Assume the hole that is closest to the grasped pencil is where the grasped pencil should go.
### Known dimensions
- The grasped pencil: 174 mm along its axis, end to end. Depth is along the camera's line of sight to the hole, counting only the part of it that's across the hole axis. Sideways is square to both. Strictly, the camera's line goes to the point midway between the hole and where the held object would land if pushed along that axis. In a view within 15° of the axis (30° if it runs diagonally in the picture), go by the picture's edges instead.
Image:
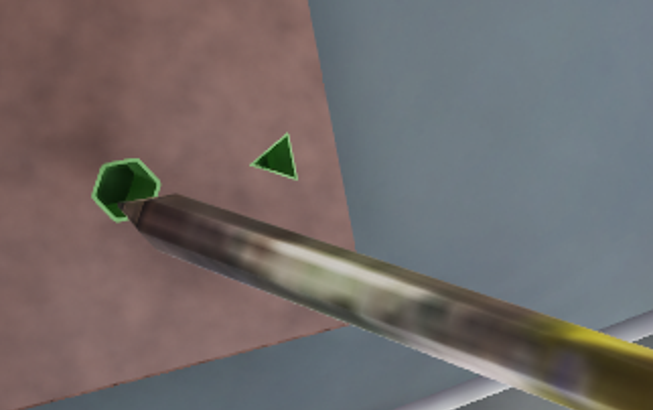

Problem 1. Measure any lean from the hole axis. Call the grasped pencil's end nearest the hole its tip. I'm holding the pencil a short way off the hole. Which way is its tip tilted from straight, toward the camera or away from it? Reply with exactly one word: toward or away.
toward
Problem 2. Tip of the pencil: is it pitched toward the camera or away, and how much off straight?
Toward, 7°
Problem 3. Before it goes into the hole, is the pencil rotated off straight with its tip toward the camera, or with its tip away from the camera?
It's rotated with its tip toward the camera.
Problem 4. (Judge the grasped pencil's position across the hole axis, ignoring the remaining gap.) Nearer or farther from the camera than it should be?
nearer
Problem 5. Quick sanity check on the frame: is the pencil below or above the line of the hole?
Below
